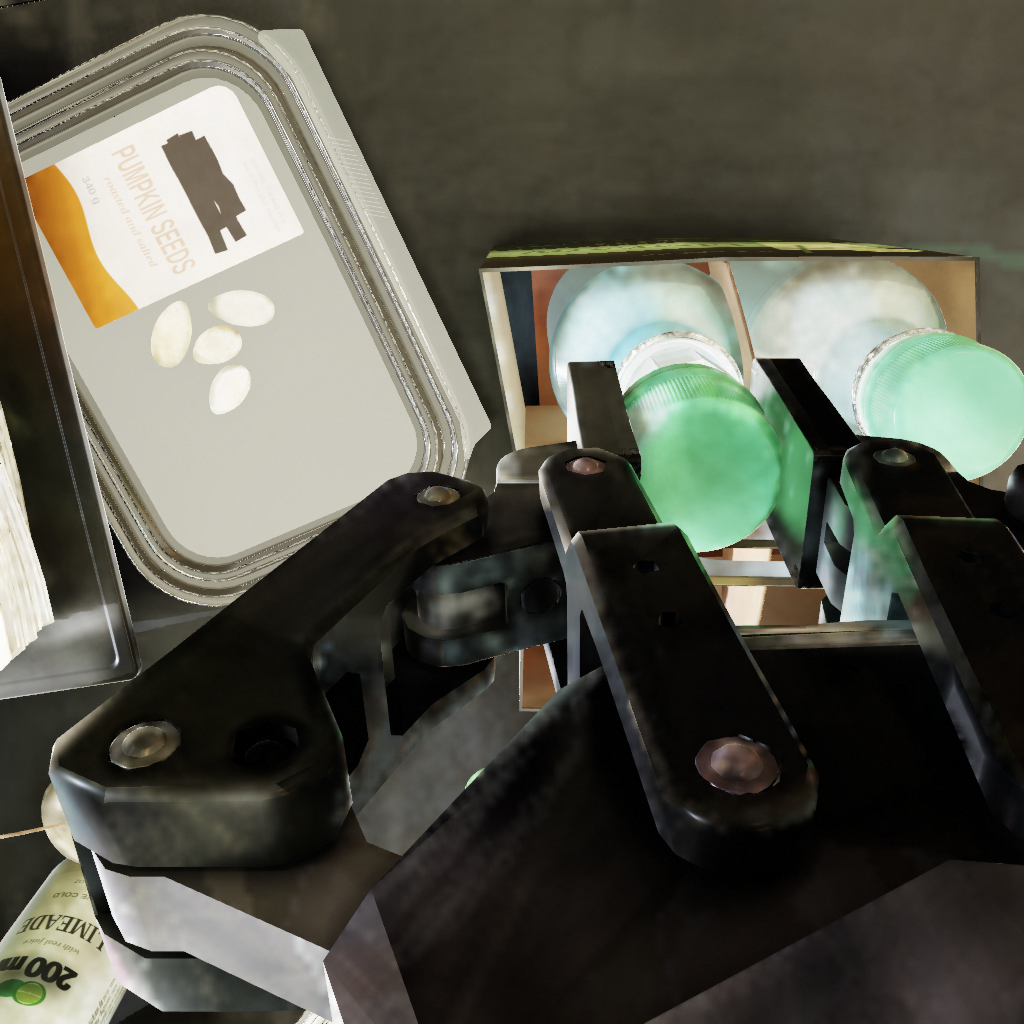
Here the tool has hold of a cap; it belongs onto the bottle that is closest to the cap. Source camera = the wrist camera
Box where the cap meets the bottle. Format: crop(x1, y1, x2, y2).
crop(570, 280, 810, 520)
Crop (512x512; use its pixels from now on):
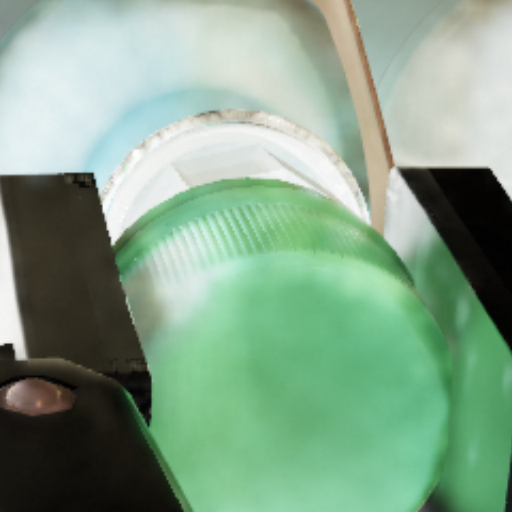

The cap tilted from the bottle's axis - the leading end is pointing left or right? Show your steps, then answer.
Leading end at (238, 332)
10 mm back along its center line: (261, 379)
If it were straight, that would be at (258, 361)
The difference has a component of 4.1 px right
At about 13.79 px/mm, that's 4.1 / 13.79 = 0.3 mm
Its back end leans asin(0.3 / 10) = 2° that way, so its leading end points left
=> left

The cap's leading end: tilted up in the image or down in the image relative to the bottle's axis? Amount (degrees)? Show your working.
Leading end at (238, 332)
10 mm back along its center line: (261, 379)
If it were straight, that would be at (258, 361)
The difference has a component of 18.1 px down in the image
At about 13.41 px/mm, that's 18.1 / 13.41 = 1.3 mm
Its back end leans asin(1.3 / 10) = 7° that way, so its leading end points up in the image
=> 7 degrees up

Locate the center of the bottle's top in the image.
(257, 290)

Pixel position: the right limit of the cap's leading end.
(399, 331)

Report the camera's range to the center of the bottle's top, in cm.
18.8 cm

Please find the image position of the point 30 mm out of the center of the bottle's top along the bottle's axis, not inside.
(320, 374)

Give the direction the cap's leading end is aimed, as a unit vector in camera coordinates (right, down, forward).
[-0.01, -0.42, 0.91]

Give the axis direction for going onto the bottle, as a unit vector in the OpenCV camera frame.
[0.02, -0.29, 0.96]

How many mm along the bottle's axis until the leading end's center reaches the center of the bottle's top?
Unclear when looking along the axis: probably 13 to 33 mm. A side view would settle it.

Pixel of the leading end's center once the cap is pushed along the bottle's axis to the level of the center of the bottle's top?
(209, 287)

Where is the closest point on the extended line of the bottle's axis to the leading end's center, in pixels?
(291, 336)

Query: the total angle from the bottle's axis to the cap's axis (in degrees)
8
